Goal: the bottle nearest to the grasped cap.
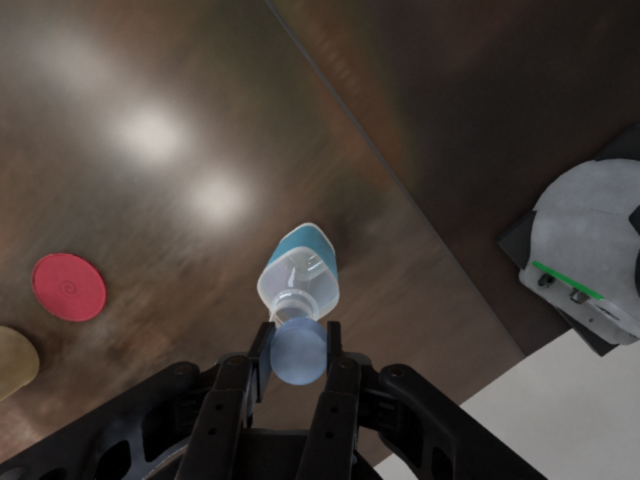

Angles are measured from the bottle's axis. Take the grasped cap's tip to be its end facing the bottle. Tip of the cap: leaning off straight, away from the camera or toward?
Away

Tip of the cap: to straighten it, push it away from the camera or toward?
Toward

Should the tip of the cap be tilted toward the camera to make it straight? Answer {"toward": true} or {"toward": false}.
{"toward": true}

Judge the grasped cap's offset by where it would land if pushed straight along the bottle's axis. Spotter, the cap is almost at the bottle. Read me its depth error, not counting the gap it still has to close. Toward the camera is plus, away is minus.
-1.5 mm

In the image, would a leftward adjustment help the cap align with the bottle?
Yes
